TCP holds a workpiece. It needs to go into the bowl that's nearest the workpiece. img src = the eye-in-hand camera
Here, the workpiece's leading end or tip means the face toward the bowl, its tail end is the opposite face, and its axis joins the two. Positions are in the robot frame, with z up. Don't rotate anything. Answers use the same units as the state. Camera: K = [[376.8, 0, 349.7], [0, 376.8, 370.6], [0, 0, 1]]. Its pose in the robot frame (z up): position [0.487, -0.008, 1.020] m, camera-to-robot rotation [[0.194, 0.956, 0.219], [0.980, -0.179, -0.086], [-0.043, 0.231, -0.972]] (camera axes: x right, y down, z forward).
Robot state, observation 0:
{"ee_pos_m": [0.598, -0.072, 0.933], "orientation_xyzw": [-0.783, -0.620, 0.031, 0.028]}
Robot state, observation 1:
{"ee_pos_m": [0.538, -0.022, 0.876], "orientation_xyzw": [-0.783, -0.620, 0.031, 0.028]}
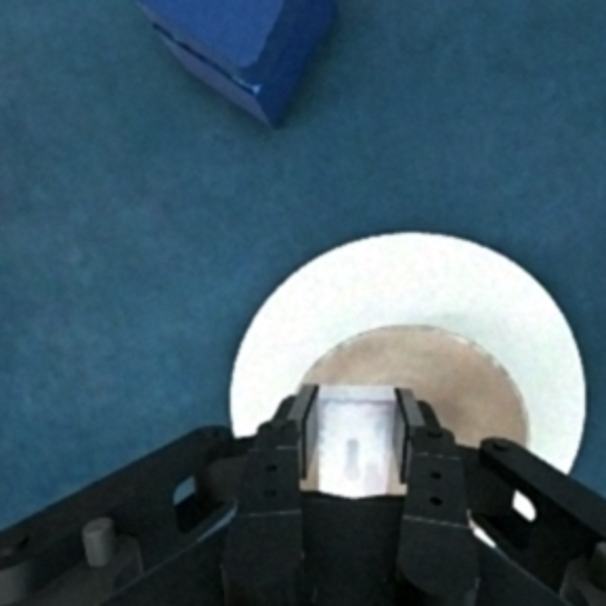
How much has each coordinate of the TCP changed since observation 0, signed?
[-0.060, 0.050, -0.057]

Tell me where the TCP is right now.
[0.538, -0.022, 0.876]

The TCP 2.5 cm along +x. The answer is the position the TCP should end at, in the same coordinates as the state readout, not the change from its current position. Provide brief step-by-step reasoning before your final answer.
Now at [0.538, -0.022, 0.876]
Move by [0.025, 0.000, 0.000]
x: 0.538 + 0.025 = 0.563
y: -0.022 + 0.000 = -0.022
z: 0.876 + 0.000 = 0.876
Final answer: [0.563, -0.022, 0.876]
